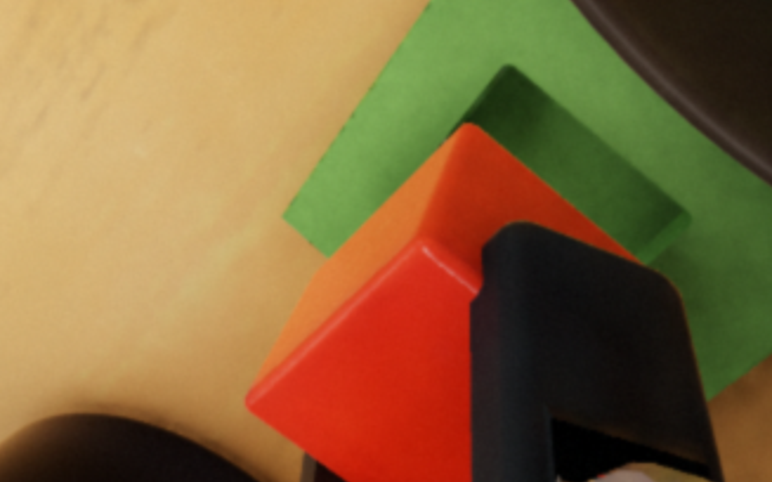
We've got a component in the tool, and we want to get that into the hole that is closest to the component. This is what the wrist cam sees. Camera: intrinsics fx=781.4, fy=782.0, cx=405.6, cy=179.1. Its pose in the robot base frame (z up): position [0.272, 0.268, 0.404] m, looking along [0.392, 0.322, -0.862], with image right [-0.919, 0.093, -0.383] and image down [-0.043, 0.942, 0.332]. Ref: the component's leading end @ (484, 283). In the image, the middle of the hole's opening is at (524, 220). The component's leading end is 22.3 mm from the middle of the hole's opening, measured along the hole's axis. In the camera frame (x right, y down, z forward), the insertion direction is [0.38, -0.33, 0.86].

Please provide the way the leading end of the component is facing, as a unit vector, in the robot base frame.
[0.12, -0.20, -0.97]
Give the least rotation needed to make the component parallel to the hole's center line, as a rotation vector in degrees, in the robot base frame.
[11, 7, 0]
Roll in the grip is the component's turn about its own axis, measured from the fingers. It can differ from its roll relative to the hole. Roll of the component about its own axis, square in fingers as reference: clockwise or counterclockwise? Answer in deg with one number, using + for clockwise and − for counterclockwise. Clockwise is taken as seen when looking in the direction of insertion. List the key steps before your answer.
Across its leading end, its midline runs from (382, 202) to (580, 360)
Square in the fingers, that would run from (376, 209) to (587, 354)
So it's rolled about 5° clockwise
=> 5
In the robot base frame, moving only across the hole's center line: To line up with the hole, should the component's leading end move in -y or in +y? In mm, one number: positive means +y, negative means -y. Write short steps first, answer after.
Move right ≈ -0.2 mm, along [-0.99, 0.10, 0.00]
Move down in the image ≈ 0.0 mm, along [0.10, 0.99, 0.00]
y: -0.2 × 0.1 + 0.0 × 0.99 = 0.0 mm
=> 0.0
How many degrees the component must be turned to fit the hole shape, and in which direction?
5° counterclockwise
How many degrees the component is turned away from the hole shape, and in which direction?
5° clockwise
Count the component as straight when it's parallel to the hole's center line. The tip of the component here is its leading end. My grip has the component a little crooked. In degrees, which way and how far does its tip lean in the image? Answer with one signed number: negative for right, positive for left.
8°
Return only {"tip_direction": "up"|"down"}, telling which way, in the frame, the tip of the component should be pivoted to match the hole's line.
{"tip_direction": "down"}
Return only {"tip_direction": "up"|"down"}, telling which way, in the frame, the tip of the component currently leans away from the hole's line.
{"tip_direction": "up"}
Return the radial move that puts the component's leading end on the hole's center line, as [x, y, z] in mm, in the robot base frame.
[0.2, 0.0, 0.0]
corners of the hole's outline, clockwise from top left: (507, 59), (697, 219), (539, 363), (378, 222)
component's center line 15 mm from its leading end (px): (463, 362)
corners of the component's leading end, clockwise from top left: (469, 114), (682, 292), (495, 416), (310, 275)
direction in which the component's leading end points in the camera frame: [0.25, -0.51, 0.82]
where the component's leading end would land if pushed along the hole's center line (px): (525, 221)
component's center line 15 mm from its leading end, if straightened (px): (446, 340)
